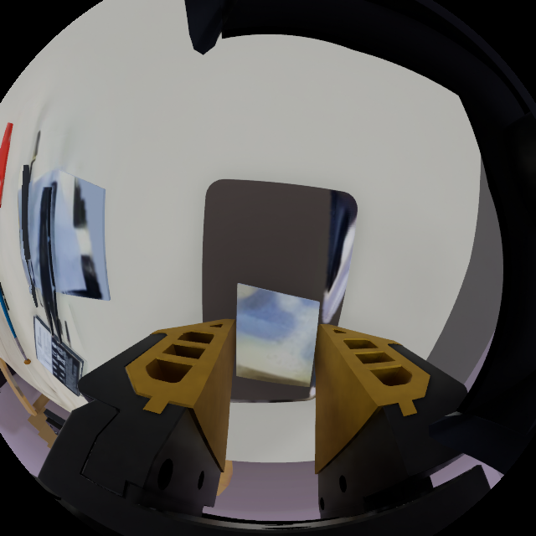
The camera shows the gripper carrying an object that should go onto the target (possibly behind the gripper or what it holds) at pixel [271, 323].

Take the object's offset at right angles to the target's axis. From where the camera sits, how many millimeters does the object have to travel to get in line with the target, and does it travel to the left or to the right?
1.0 mm, to the left
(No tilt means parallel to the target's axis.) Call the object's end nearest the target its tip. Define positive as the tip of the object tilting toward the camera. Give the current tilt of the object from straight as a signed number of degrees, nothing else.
-19
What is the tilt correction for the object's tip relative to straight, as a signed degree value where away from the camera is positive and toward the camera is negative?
-19°
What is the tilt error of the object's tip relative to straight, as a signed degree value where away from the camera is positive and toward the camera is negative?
+19°
